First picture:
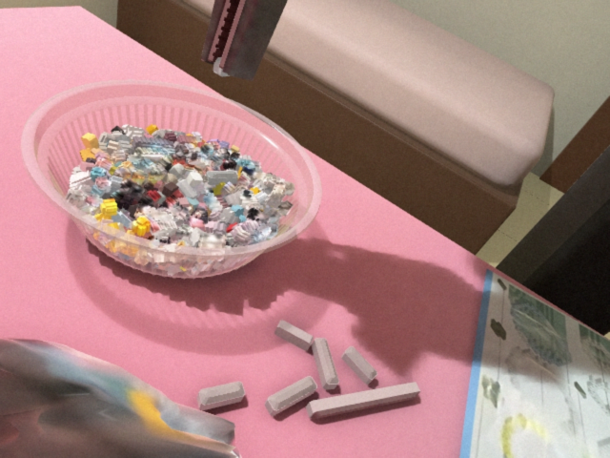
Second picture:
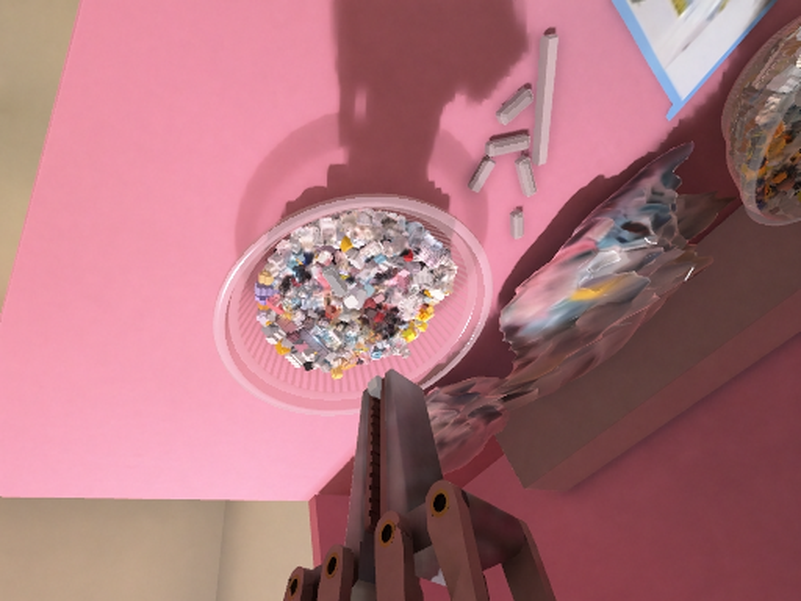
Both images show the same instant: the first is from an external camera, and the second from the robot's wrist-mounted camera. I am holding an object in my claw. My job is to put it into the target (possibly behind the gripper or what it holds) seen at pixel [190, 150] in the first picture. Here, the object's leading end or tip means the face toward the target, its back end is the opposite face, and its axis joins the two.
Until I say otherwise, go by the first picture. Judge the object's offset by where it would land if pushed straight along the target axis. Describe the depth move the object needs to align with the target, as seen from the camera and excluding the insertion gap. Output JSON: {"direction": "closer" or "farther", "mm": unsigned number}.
{"direction": "closer", "mm": 2.6}
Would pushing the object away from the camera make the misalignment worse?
Yes
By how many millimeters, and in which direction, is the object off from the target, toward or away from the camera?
2.6 mm away from the camera
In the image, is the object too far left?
No
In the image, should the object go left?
Yes
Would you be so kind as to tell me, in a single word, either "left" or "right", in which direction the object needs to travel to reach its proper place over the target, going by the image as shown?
left
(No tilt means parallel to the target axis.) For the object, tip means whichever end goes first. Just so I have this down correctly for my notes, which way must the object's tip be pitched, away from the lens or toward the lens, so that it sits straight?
Away
